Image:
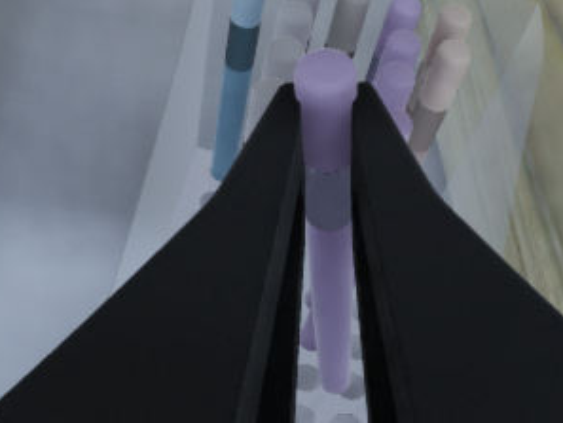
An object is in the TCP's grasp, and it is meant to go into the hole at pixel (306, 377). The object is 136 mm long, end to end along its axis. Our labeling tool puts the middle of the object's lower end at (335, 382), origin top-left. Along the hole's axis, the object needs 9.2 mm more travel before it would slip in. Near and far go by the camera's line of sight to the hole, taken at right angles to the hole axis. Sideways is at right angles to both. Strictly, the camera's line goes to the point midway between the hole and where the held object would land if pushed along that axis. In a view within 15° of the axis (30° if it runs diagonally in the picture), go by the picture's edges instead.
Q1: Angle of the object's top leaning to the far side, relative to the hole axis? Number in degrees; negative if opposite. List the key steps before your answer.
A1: Leading end at (335, 382)
50 mm back along its center line: (332, 316)
If it were straight, that would be at (376, 314)
The difference has a component of 19.5 px to the near side
At about 3.77 px/mm, that's 19.5 / 3.77 = 5.2 mm
Its top leans asin(5.2 / 50) = 6° that way, so its leading end points to the far side
So: -6

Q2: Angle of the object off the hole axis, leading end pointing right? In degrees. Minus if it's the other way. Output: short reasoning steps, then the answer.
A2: Leading end at (335, 382)
50 mm back along its center line: (332, 316)
If it were straight, that would be at (376, 314)
The difference has a component of 37.4 px left
At about 4.39 px/mm, that's 37.4 / 4.39 = 8.5 mm
Its top leans asin(8.5 / 50) = 10° that way, so its leading end points right
So: 10

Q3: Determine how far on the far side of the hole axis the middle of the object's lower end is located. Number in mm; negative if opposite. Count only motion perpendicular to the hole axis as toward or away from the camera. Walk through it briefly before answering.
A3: Leading end at (335, 382), hole at (306, 377)
Gap along the axis ≈ 9.2 mm
Pushed straight in, it lands at (329, 391)
Its miss has a component of 2.7 px to the near side
Scale that way ≈ 3.01 px/mm
Offset = 2.7 / 3.01 = 0.9 mm
So: -0.9
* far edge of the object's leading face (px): (341, 370)
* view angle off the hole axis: 21°
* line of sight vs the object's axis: 18°
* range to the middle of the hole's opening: 22.8 cm
